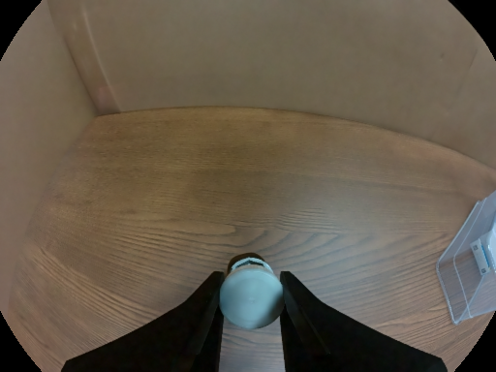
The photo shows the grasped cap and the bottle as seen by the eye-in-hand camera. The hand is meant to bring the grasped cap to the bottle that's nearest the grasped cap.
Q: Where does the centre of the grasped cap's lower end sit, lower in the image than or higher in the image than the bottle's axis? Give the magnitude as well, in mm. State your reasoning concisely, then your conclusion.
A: Lower end at (251, 292), bottle at (250, 278)
Gap along the axis ≈ 8.1 mm
Pushed straight on, it lands at (251, 293)
Its miss has a component of 14.9 px down in the image
Scale that way ≈ 1.75 px/mm
Offset = 14.9 / 1.75 = 8.5 mm
=> 8.5 mm lower
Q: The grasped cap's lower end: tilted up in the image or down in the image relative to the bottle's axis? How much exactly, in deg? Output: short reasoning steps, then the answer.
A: Lower end at (251, 292)
10 mm back along its center line: (251, 297)
If it were straight, that would be at (251, 292)
The difference has a component of 5.3 px down in the image
At about 2.11 px/mm, that's 5.3 / 2.11 = 2.5 mm
Its back end leans asin(2.5 / 10) = 14° that way, so its lower end points up in the image
=> 14 degrees up
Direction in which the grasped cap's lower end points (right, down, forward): [0.01, 0.33, 0.94]
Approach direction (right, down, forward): [0.02, 0.55, 0.83]
